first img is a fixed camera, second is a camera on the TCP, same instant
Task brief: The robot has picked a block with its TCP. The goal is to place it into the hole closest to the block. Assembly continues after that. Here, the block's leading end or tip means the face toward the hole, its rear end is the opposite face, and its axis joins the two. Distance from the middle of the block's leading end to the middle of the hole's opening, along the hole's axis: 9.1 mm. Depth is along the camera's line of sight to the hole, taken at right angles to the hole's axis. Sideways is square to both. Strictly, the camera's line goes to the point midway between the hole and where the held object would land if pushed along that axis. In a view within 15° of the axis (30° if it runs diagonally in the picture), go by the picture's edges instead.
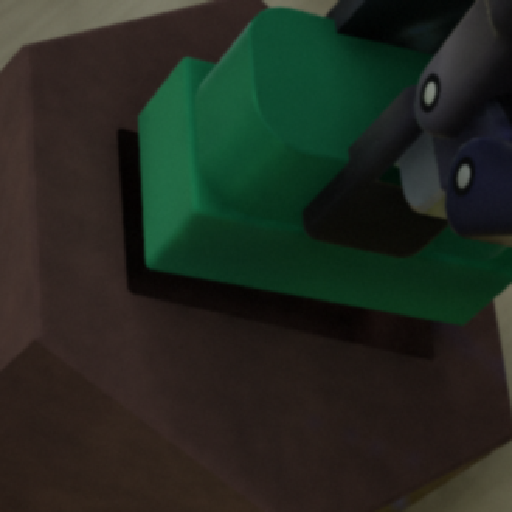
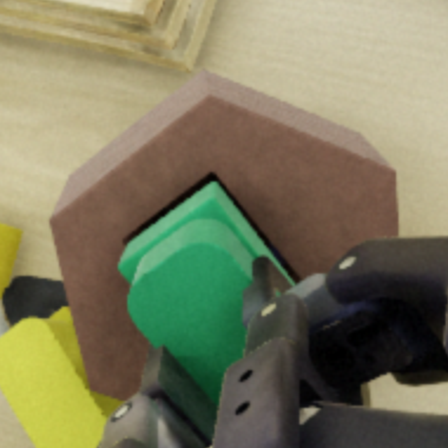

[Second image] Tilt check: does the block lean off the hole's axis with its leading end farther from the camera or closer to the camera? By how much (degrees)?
Farther, 5°
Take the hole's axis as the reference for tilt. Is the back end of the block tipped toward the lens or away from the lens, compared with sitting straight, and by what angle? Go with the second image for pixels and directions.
Toward the lens, 5°
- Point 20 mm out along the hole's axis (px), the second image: (241, 319)
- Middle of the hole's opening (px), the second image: (236, 287)
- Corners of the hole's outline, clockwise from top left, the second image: (120, 240), (212, 170), (343, 330), (256, 389)
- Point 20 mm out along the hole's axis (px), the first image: (343, 194)
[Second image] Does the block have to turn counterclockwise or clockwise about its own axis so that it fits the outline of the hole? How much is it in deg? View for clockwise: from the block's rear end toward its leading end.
Counterclockwise, 1°
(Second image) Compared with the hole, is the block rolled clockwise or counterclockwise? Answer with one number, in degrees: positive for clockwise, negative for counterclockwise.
+1
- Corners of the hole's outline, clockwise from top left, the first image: (116, 127), (413, 208), (435, 361), (127, 292)
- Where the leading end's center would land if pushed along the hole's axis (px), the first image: (277, 245)
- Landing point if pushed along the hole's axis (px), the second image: (235, 285)
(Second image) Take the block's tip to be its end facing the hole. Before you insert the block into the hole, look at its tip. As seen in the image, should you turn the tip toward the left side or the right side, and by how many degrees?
The left side, 3 degrees
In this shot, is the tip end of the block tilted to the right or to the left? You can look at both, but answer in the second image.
It's tilted to the right.
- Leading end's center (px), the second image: (237, 299)
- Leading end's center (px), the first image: (305, 221)
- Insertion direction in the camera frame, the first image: [-0.59, 0.45, 0.67]
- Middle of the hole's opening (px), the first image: (280, 247)
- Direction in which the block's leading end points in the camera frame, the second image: [-0.04, -0.26, 0.97]
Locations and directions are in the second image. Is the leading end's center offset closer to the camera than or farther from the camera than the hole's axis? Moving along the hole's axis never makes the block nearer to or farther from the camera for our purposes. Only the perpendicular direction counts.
Closer
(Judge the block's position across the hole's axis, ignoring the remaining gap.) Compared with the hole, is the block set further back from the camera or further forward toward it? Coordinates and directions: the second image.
Further forward
